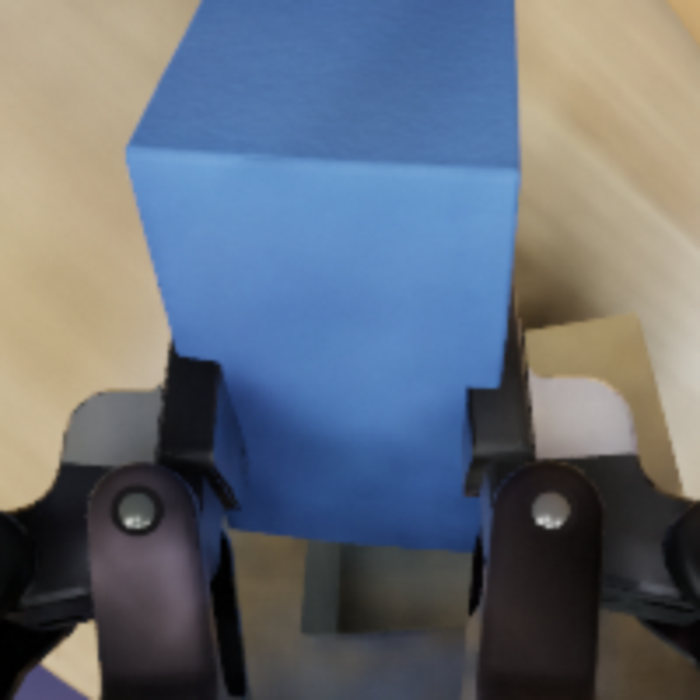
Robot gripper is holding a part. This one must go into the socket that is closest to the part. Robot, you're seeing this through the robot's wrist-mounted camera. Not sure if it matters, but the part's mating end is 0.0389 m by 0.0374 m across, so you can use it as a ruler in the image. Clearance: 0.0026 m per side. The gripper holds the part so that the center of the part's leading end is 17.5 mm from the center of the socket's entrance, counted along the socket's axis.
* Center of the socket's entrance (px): [430, 514]
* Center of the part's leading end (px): [365, 441]
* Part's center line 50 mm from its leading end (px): [350, 218]
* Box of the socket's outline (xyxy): [299, 399, 571, 636]
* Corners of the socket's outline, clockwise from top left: [315, 427], [543, 399], [571, 611], [299, 636]
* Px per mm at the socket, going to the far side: 4.8
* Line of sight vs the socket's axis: 33°
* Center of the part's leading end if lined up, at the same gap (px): [413, 458]
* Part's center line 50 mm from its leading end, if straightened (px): [284, 207]
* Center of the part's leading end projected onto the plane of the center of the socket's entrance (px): [386, 498]

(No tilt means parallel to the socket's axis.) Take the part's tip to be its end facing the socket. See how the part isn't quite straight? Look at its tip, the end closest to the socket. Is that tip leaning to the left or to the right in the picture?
Left

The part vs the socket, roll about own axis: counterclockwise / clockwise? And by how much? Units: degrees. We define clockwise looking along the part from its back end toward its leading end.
Clockwise, 6°

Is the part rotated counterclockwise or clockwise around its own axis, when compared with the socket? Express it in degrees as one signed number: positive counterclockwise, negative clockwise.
-6

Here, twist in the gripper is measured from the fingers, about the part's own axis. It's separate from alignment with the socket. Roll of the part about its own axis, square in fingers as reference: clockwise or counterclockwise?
Clockwise

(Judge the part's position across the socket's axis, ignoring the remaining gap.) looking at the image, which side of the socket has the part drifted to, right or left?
left

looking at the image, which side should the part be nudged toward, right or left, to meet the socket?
right

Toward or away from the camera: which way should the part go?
Toward the camera

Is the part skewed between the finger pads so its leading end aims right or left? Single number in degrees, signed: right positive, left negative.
+1

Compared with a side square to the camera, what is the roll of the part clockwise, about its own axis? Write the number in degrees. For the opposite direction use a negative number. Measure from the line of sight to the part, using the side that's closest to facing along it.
+10

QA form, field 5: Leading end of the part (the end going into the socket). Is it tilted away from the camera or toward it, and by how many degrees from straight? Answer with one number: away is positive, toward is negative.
6°

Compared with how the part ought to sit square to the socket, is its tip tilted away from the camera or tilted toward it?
Away from the camera
